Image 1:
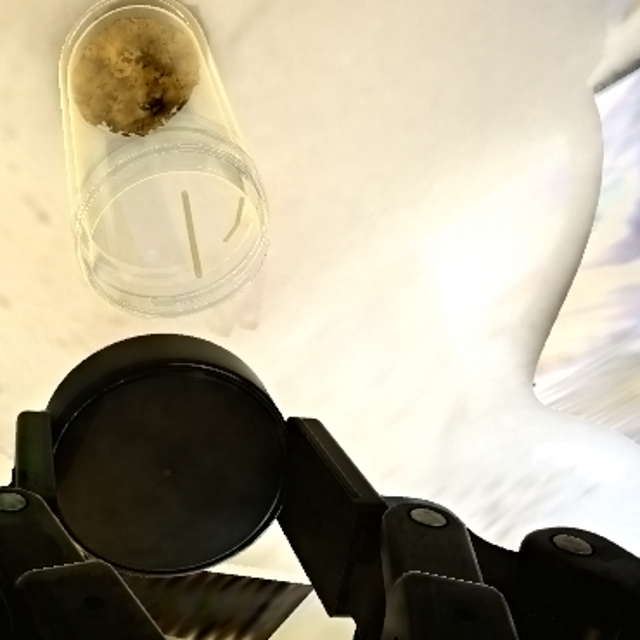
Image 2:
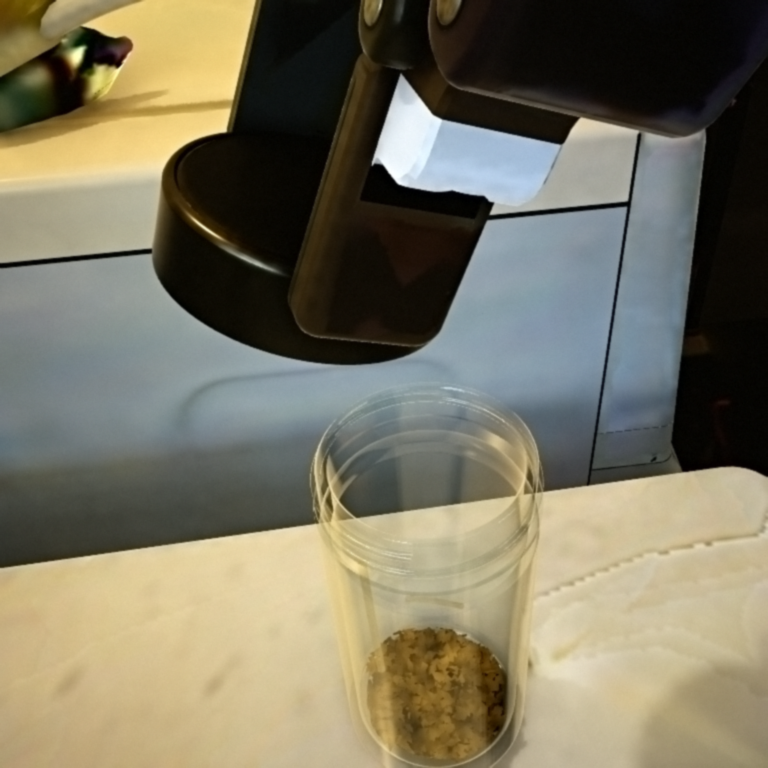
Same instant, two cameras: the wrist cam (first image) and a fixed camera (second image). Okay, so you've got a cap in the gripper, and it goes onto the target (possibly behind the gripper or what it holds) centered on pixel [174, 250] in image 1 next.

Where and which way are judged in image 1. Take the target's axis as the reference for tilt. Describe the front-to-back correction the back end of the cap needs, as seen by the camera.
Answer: Leaning away from the camera
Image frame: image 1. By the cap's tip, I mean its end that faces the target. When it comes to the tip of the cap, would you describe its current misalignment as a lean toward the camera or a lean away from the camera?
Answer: Away
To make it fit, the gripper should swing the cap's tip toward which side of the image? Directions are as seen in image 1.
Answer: Right
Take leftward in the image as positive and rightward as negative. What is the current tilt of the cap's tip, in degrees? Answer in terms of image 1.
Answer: 5°
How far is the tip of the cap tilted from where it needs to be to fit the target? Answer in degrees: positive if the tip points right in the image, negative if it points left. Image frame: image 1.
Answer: -5°
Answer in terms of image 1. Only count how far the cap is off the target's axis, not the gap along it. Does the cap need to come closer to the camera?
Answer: Yes.
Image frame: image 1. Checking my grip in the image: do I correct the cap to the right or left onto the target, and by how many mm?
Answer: Right, 10.8 mm
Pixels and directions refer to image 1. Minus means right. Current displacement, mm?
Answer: 10.8 mm
